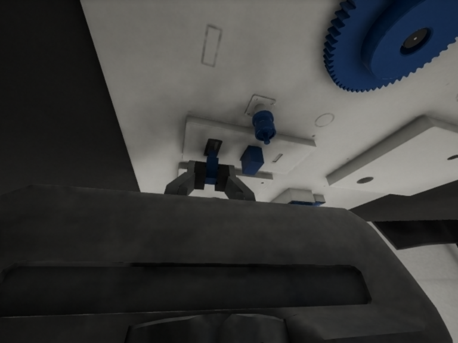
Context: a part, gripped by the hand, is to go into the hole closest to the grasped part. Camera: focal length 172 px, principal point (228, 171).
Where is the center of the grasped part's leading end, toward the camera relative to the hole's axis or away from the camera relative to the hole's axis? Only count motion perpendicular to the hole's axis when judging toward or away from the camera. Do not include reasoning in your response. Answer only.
away
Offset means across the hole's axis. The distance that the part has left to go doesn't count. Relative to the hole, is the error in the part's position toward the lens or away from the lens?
Away from the lens
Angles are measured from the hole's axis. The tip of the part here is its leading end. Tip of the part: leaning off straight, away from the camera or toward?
Away
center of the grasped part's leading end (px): (211, 156)
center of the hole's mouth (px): (212, 148)
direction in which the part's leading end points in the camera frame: [-0.02, -0.81, 0.59]
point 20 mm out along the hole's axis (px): (212, 167)
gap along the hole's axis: 0.4 cm
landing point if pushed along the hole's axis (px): (211, 153)
